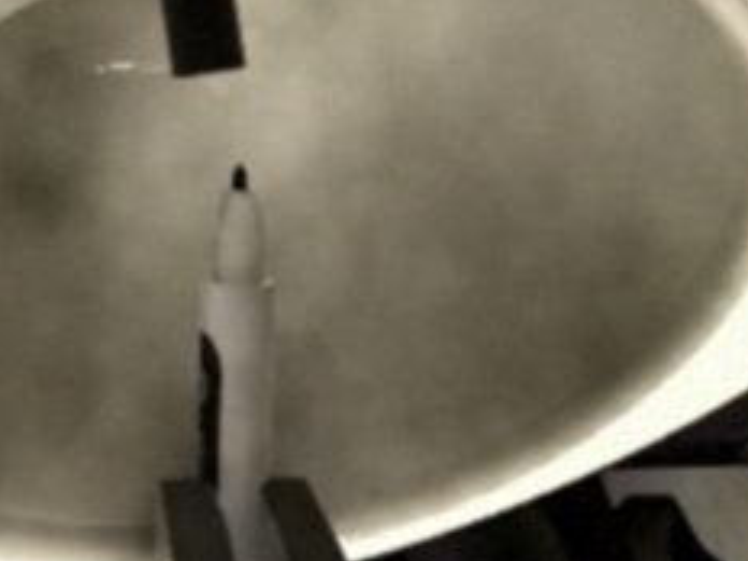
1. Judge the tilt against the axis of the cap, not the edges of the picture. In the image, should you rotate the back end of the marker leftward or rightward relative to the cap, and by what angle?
Rightward, 9°
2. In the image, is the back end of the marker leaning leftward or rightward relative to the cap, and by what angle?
Leftward, 9°
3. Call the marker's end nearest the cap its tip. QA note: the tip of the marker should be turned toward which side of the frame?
Left
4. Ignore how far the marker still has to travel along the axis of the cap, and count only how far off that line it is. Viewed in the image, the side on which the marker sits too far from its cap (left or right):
Right
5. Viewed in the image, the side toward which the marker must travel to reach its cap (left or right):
Left
